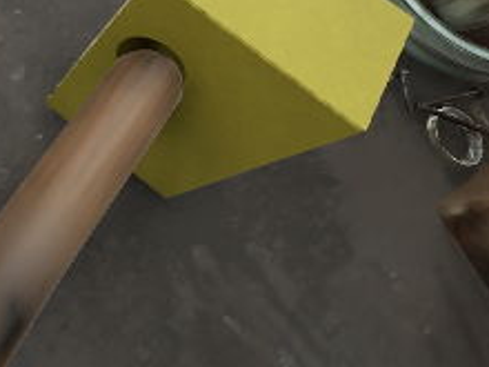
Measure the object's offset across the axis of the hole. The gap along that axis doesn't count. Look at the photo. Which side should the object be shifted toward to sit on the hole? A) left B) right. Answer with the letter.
A

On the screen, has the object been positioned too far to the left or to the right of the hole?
It has been positioned too far to the right.

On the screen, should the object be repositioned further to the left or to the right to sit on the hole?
It should be repositioned further to the left.

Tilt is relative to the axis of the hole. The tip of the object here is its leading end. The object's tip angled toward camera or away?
away

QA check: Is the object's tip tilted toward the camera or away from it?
The tip is tilted 5.0° away from the camera.
